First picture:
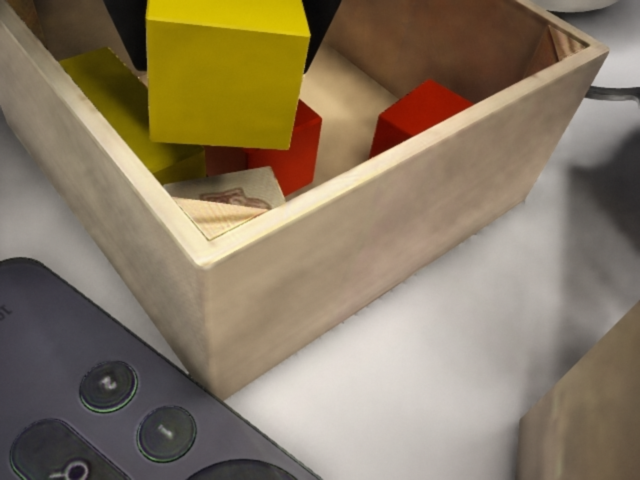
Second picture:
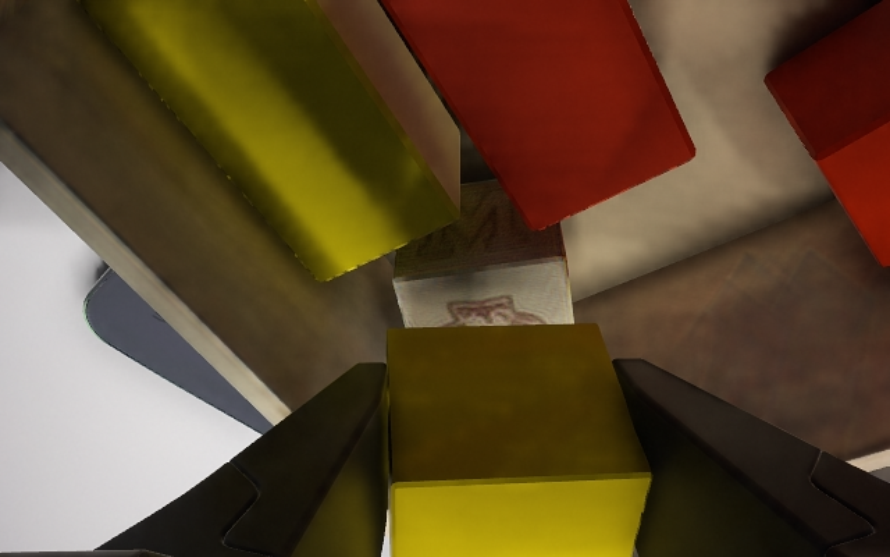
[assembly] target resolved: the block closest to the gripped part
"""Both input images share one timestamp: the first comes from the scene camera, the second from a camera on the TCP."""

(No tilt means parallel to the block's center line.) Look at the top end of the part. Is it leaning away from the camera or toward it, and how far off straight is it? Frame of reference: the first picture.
Away from the camera, 4 degrees
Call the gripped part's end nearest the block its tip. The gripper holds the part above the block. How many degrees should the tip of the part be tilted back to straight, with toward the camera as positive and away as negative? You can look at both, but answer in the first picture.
-4°
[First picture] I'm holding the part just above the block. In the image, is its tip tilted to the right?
No
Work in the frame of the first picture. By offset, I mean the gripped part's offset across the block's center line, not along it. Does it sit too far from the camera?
Yes.
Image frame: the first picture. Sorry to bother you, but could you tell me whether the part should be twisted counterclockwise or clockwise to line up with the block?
Counterclockwise
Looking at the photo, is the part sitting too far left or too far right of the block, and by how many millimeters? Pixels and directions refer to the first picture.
Too far left, 2 mm
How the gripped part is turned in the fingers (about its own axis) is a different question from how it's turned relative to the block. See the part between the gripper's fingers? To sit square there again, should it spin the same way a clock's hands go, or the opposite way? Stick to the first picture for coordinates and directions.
It should spin the opposite way to a clock's hands, by 2°.
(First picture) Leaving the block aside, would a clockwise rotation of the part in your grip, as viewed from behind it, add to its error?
Yes
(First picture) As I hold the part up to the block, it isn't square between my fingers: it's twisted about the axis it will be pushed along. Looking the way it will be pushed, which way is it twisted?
Clockwise
